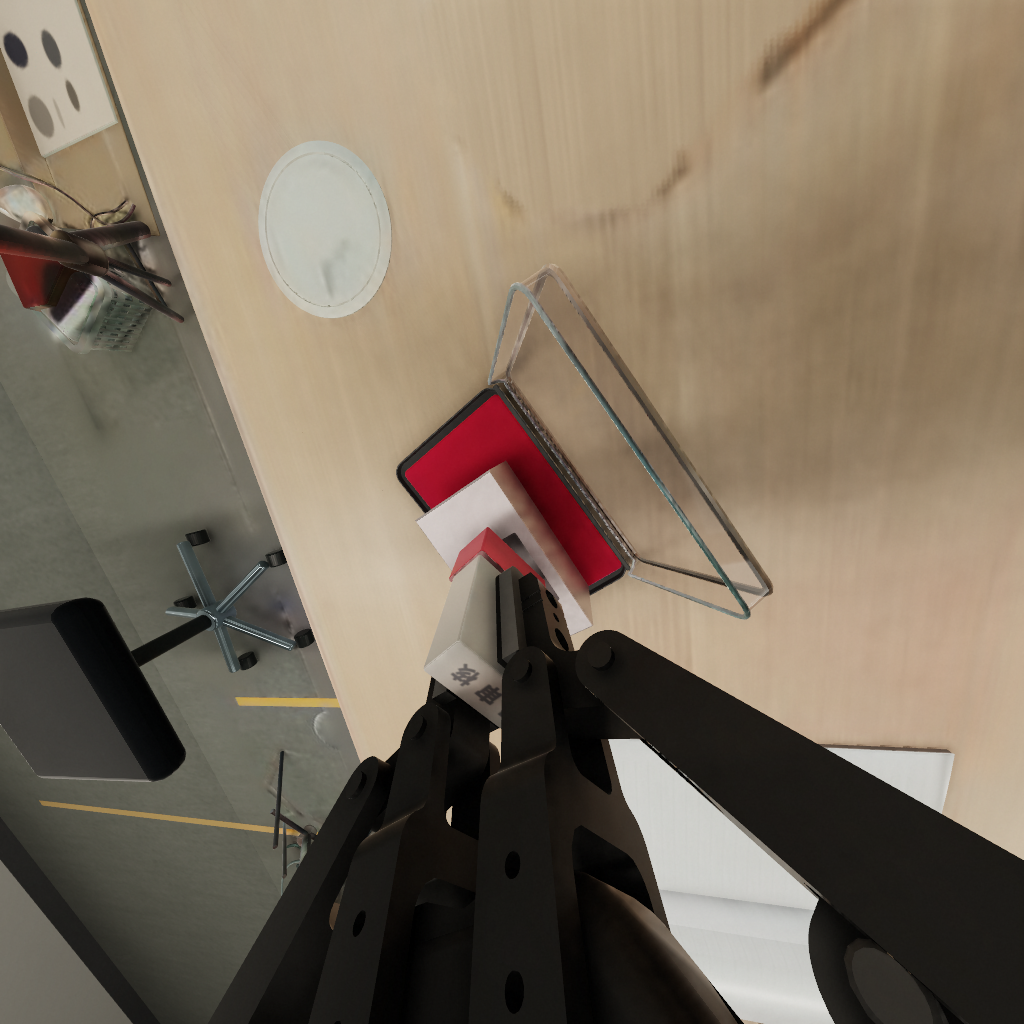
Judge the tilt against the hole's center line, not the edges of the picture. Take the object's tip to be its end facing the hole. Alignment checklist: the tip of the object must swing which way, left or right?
right

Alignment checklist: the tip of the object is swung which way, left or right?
left

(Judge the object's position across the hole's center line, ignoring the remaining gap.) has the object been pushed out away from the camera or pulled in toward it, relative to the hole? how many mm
pulled in toward the camera, 3.4 mm

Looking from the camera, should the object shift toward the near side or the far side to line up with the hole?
Far side

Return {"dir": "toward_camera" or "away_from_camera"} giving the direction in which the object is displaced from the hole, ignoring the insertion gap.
{"dir": "toward_camera"}

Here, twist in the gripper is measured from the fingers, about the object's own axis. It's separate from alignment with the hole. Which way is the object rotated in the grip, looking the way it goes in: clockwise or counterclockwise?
counterclockwise

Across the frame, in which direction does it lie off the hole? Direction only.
left

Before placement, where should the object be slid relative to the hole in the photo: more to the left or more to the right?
It should be slid more to the right.

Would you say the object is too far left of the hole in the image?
Yes

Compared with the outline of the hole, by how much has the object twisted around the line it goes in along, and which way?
Anticlockwise, 9°.

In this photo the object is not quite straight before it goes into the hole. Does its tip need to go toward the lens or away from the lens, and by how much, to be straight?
Away from the lens, 2°
